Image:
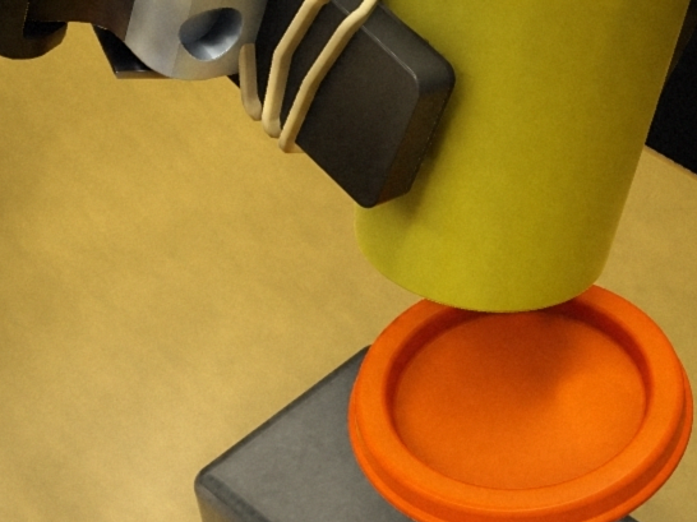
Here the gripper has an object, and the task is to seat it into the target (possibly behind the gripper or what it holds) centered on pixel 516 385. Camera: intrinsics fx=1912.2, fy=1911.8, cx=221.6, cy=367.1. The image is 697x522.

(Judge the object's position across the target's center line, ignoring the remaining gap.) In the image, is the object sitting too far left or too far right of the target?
Left
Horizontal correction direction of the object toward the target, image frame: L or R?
R
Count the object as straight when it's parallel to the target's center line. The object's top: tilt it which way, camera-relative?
Toward the camera.
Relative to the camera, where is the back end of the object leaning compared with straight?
Away from the camera
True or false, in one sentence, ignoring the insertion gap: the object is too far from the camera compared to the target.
True, it is too far from the camera.
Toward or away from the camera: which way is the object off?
Away from the camera
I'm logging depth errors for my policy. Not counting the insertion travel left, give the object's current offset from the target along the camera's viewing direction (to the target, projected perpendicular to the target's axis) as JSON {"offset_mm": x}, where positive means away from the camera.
{"offset_mm": 4.5}
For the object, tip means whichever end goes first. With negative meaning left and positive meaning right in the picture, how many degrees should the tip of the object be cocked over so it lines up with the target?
11°
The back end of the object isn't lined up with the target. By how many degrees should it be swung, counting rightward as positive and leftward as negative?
-11°
